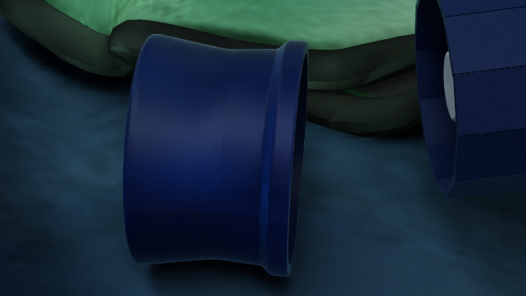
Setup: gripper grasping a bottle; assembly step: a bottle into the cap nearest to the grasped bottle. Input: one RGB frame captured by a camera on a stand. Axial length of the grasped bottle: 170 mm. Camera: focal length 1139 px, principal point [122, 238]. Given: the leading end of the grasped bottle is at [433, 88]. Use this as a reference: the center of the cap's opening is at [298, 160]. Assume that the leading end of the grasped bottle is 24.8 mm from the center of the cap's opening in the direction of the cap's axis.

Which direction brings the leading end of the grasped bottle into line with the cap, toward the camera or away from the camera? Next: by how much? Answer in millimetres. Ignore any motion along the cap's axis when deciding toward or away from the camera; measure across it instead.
Can't tell exactly from this view: probably between 1 mm away and 16 mm away. A closer look or another angle would help.

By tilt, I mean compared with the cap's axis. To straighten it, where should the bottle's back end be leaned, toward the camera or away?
It should be leaned toward the camera.

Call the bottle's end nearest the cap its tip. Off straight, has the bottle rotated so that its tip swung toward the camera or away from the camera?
Toward the camera
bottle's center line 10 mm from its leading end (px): [487, 82]
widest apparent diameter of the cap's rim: 213 px
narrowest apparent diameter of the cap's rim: 10 px
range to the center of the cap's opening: 23.5 cm
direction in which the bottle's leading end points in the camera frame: [-0.99, 0.11, 0.11]
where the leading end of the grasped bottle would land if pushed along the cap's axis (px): [302, 81]
